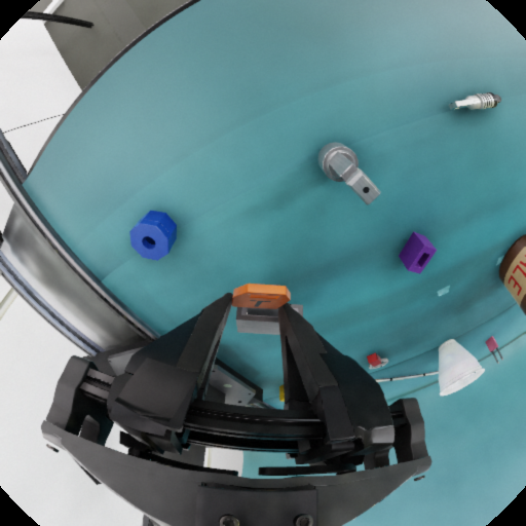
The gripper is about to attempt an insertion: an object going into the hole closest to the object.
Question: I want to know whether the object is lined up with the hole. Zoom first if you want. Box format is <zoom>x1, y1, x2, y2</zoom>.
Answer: <zoom>180, 230, 310, 360</zoom>
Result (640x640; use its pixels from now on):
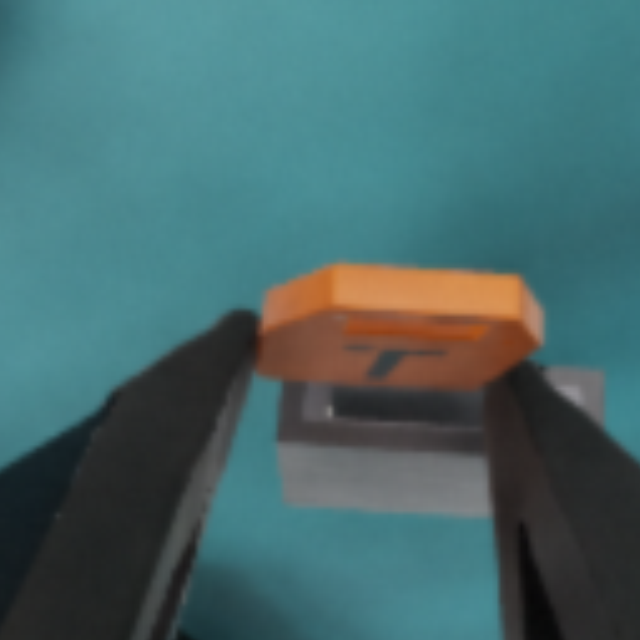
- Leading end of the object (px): x=367, y=369
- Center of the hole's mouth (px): x=444, y=404
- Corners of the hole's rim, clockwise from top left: x=332, y=377, x=556, y=390, x=556, y=430, x=329, y=417
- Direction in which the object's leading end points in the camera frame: [-0.15, 0.32, 0.93]
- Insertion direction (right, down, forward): [-0.07, 0.46, 0.89]
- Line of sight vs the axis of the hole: 16.5 degrees
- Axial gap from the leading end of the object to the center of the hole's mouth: 4.6 mm

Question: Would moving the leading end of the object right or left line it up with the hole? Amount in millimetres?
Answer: Right, 11.3 mm

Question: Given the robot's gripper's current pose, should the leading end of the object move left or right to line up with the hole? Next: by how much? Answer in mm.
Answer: Right, 11.3 mm

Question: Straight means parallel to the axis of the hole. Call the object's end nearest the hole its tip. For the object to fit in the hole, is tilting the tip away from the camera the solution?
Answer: No

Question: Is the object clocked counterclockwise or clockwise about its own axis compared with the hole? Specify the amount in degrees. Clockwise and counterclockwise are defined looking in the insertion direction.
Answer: Counterclockwise, 1.5 degrees

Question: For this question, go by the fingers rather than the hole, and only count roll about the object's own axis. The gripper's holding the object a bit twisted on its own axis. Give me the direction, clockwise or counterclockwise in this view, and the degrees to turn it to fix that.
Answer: Clockwise, 5.7°

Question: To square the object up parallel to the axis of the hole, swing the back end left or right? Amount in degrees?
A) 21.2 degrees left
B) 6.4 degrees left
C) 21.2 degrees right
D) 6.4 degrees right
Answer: B
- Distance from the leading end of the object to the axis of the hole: 11.4 mm
